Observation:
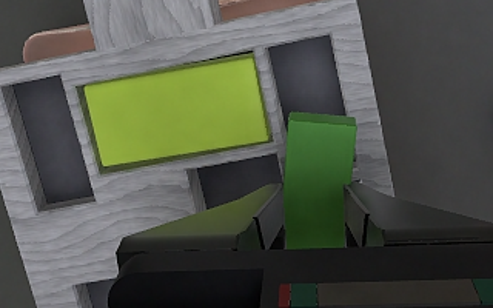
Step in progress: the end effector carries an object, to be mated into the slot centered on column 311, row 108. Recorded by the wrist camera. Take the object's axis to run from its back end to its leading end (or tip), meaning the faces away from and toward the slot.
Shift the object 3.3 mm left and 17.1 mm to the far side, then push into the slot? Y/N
No. That move goes the wrong way. Swing the object's back end 6° to the near side, pivoting on its leading end. Roll it 16° counterclockwise, as seen from its back end. Move the object 3.3 mm left and 17.1 mm to the near side. Then slide it straight in.
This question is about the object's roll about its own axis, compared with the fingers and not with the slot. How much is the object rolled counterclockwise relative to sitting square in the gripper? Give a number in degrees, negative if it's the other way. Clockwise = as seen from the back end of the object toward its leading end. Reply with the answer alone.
-7
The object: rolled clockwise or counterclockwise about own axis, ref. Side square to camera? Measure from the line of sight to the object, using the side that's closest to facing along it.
clockwise
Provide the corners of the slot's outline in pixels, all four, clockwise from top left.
(263, 46), (330, 33), (357, 169), (292, 180)
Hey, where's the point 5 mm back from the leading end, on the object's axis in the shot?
(316, 189)
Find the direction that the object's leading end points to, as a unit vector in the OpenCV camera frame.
[0.06, -0.29, 0.96]
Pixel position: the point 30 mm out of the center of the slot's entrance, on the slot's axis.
(308, 133)
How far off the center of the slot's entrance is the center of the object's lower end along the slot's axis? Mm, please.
Can't tell exactly from nearly end-on: probably 15 to 35 mm. A side view would help.
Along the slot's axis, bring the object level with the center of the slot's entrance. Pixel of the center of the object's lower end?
(317, 160)
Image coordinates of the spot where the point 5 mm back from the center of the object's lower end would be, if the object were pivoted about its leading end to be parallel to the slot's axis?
(316, 187)
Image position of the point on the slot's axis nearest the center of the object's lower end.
(309, 124)
